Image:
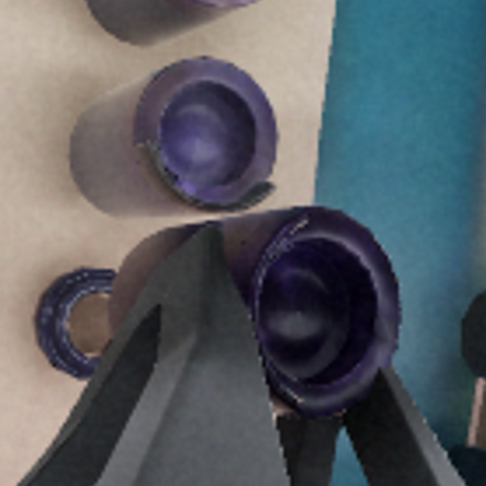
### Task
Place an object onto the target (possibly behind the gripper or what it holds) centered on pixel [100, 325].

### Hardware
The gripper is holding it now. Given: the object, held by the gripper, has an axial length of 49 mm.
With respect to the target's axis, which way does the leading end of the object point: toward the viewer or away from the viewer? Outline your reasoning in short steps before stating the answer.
Leading end at [186, 311]
30 mm back along its center line: [272, 312]
If it were straight, that would be at [263, 322]
The difference has a component of 6.3 px away from the viewer
At about 5.84 px/mm, that's 6.3 / 5.84 = 1.1 mm
Its rear end leans asin(1.1 / 30) = 2° that way, so its leading end points toward the viewer
Answer: Toward
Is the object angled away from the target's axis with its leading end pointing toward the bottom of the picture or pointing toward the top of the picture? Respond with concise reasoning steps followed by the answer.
Leading end at [186, 311]
30 mm back along its center line: [272, 312]
If it were straight, that would be at [263, 322]
The difference has a component of 12.1 px toward the top of the picture
At about 6.6 px/mm, that's 12.1 / 6.6 = 1.8 mm
Its rear end leans asin(1.8 / 30) = 3° that way, so its leading end points toward the bottom of the picture
Answer: Down
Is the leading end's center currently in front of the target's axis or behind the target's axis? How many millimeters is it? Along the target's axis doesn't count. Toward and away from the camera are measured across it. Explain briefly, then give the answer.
Leading end at [186, 311], target at [100, 325]
Gap along the axis ≈ 41.1 mm
Pushed straight on, it lands at [111, 300]
Its miss has a component of 6.8 px away from the viewer
Scale that way ≈ 4.38 px/mm
Offset = 6.8 / 4.38 = 1.6 mm
Answer: Behind, 1.6 mm
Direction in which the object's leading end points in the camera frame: [-0.47, -0.04, 0.88]
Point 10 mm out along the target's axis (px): [115, 329]
